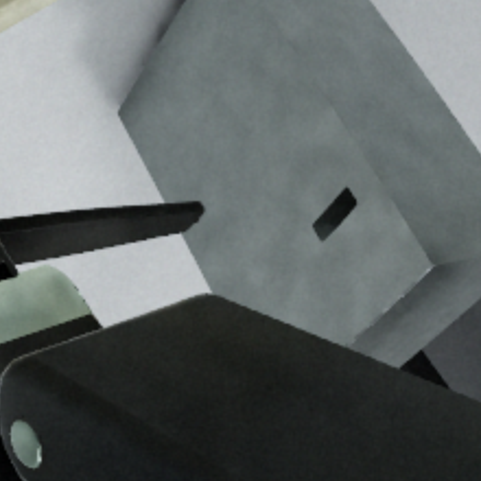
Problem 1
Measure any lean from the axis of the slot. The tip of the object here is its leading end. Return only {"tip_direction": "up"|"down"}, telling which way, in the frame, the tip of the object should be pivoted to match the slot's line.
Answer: {"tip_direction": "down"}
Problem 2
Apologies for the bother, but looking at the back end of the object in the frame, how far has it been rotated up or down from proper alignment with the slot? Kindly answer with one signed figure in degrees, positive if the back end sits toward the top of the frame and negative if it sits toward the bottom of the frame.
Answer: -2.2°
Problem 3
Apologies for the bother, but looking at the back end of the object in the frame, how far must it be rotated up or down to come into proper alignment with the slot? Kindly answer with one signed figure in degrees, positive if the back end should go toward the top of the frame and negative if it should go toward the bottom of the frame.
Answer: +2.2°
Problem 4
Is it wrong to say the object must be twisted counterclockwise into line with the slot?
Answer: No
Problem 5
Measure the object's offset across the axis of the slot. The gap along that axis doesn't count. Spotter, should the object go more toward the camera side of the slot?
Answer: Yes
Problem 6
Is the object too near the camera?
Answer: No
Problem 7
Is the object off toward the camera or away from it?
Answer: away
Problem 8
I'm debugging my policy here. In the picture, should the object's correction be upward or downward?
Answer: Downward
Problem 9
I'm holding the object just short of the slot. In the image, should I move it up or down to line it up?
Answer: down
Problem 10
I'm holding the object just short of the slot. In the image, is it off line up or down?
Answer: up
